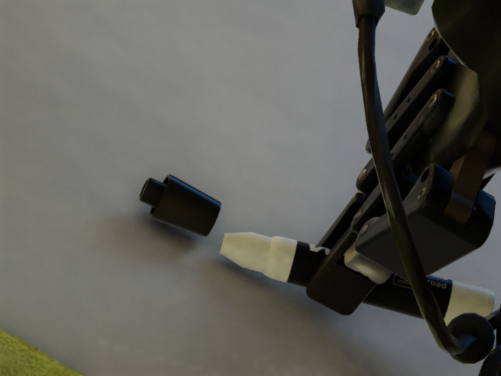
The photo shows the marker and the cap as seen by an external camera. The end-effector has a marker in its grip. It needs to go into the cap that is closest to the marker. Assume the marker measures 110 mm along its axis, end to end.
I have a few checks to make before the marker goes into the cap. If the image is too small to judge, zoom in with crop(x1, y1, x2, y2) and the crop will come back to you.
crop(150, 150, 310, 310)
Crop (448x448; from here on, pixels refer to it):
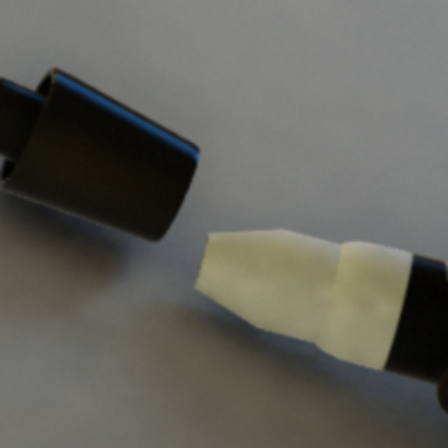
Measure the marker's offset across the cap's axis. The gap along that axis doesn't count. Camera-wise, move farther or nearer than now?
Farther
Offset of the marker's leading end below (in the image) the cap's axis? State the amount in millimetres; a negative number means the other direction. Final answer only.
7
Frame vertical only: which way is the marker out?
Toward the bottom
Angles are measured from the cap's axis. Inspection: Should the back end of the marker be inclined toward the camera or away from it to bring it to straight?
The back end should be inclined 8° away from the camera.
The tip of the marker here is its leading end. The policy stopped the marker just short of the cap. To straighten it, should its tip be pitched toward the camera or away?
Its tip should be pitched toward the camera.
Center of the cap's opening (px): (175, 194)
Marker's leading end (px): (202, 260)
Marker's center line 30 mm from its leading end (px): (406, 314)
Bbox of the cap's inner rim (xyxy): [153, 147, 197, 240]
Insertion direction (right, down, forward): [-0.90, -0.41, -0.16]
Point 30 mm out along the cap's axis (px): (364, 279)
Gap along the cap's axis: 7 mm
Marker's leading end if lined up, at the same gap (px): (218, 213)
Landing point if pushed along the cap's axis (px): (158, 241)
